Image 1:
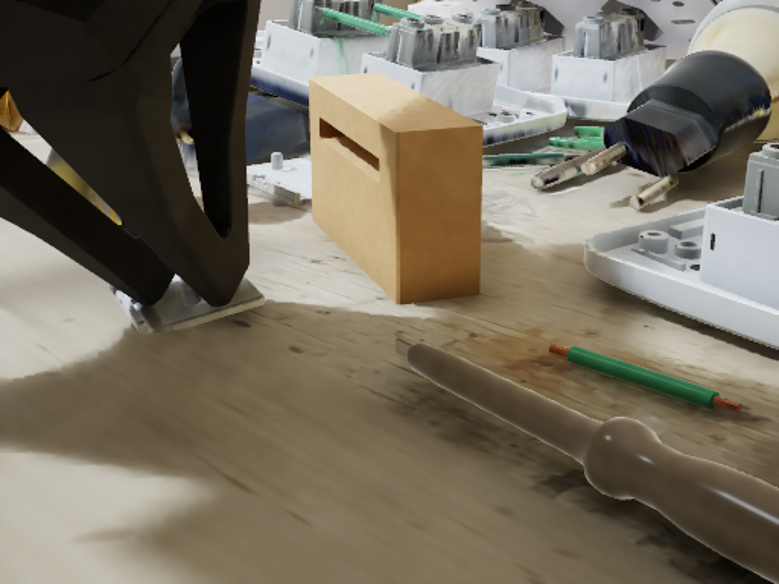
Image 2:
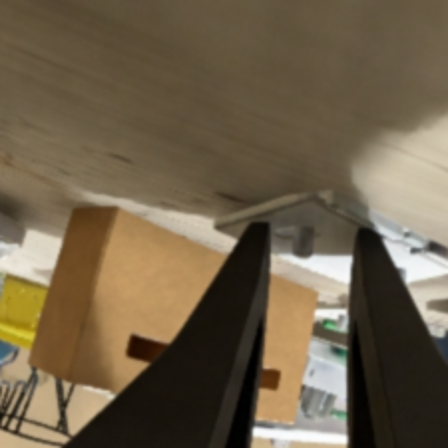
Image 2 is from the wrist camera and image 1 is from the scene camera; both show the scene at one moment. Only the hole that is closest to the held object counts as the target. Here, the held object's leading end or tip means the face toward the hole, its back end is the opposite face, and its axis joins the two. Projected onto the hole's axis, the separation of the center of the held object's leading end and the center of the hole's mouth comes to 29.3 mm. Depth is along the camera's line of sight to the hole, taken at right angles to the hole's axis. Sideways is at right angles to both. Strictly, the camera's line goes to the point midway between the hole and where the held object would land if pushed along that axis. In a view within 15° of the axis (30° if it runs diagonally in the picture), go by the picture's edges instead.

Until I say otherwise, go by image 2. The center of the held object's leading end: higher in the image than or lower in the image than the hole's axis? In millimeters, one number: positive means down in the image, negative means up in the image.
-24
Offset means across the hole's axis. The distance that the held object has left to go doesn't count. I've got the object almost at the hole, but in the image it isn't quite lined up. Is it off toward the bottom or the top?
top
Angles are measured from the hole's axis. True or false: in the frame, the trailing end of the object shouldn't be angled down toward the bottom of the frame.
False
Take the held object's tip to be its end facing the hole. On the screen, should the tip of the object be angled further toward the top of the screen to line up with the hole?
Yes
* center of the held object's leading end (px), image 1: [237, 269]
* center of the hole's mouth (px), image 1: [347, 147]
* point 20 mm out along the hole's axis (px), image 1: [262, 154]
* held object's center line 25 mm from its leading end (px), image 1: [127, 300]
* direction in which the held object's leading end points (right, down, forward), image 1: [0.91, -0.27, 0.31]
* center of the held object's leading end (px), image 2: [298, 261]
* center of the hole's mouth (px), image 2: [211, 366]
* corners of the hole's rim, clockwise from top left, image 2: [130, 331], [281, 370], [277, 391], [124, 356]
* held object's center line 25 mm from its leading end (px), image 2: [408, 234]
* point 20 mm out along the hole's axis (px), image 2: [276, 378]
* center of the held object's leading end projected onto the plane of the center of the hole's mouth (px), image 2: [199, 259]
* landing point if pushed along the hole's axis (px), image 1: [362, 255]
